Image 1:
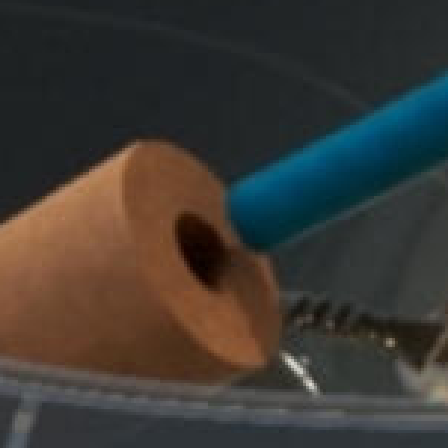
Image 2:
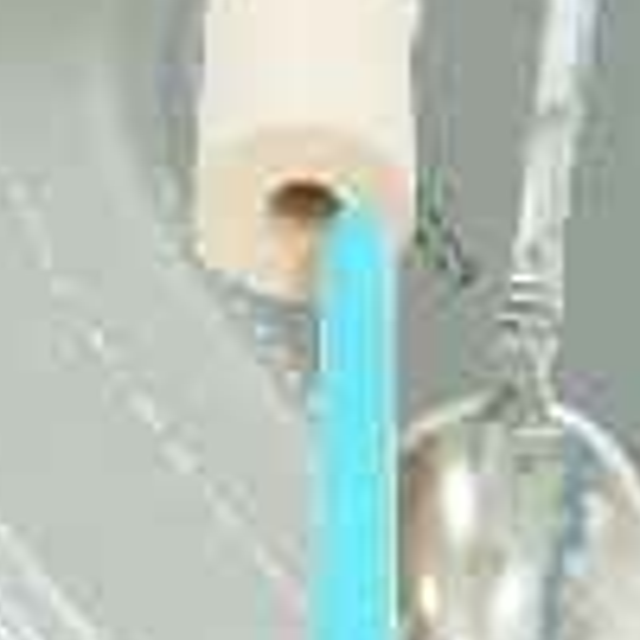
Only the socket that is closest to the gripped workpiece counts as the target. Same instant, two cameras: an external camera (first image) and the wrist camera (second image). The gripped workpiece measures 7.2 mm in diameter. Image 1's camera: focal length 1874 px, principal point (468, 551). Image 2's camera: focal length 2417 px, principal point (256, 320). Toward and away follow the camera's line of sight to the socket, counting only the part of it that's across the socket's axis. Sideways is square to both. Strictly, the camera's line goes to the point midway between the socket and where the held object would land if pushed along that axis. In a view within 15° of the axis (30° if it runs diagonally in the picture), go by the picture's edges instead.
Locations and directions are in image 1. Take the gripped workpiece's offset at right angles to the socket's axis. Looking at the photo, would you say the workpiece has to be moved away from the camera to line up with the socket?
No
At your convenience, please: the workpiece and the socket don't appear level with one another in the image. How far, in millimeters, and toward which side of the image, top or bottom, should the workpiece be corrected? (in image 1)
Toward the bottom, 1 mm
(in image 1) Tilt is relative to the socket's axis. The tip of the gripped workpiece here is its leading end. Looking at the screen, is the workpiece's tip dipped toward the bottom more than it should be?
No
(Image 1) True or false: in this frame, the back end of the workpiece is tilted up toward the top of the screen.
False
